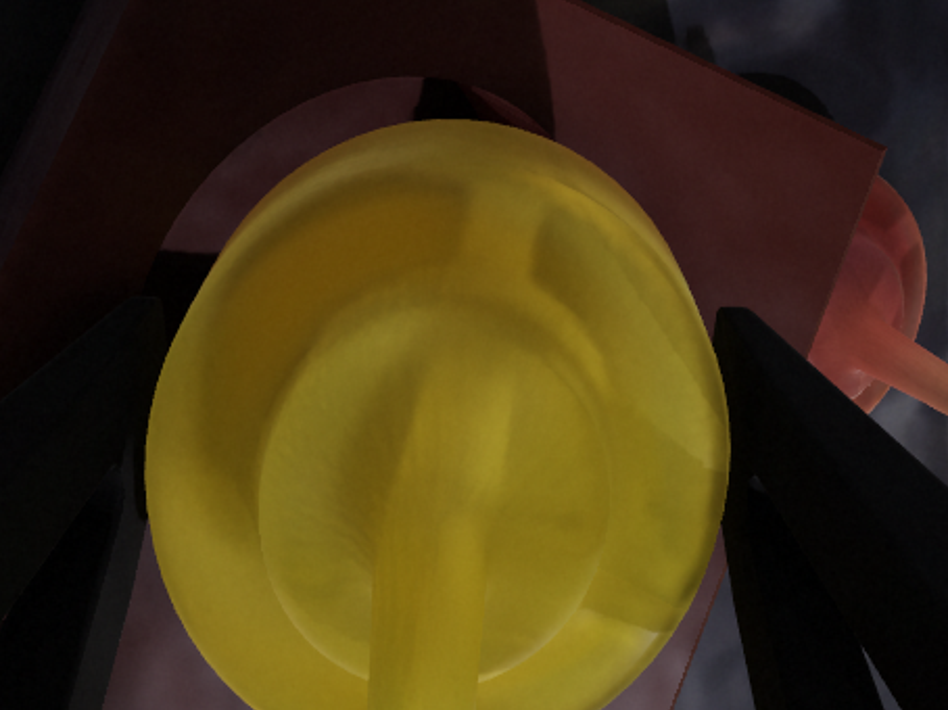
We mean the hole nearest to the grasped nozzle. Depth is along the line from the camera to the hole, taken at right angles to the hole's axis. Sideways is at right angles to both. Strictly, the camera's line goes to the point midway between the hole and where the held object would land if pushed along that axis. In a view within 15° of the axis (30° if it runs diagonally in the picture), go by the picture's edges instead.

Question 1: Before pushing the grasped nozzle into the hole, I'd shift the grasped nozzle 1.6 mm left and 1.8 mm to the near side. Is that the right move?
No. Swing the grasped nozzle's tail end 17° right and 14° to the far side, pivoting on its leading end. Then make that move, and slide it straight in.
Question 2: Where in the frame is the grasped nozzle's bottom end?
(441, 383)
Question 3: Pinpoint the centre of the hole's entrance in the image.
(385, 331)
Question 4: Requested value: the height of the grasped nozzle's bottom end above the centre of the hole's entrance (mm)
12.0
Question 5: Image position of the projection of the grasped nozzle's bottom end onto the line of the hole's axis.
(420, 381)
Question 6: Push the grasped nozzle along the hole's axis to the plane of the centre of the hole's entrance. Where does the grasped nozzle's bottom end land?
(404, 333)
